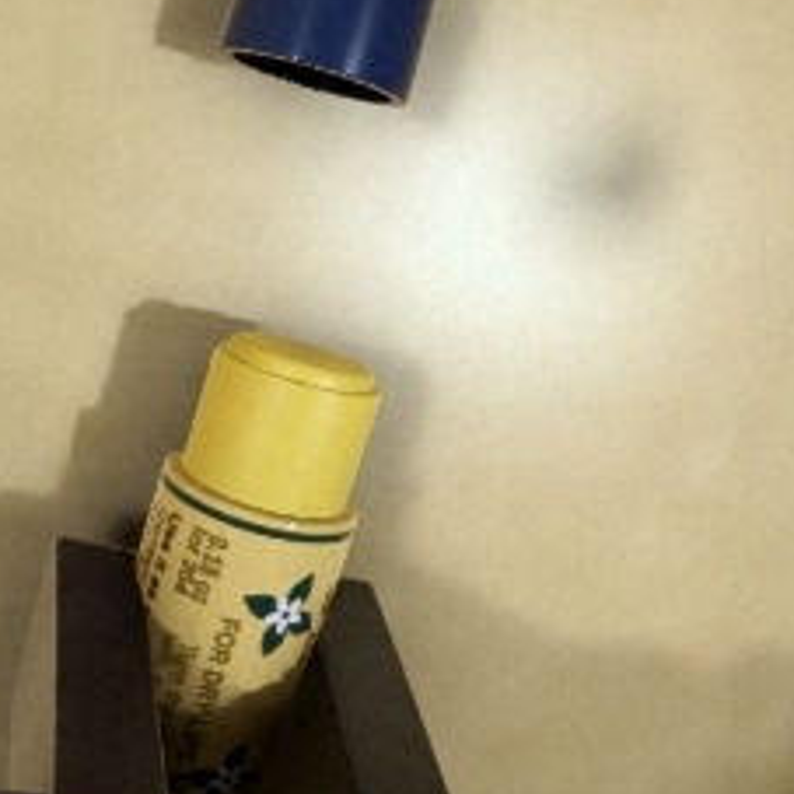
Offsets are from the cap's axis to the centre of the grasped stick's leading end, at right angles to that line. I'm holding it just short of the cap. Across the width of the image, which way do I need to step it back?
To the left.
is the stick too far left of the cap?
no
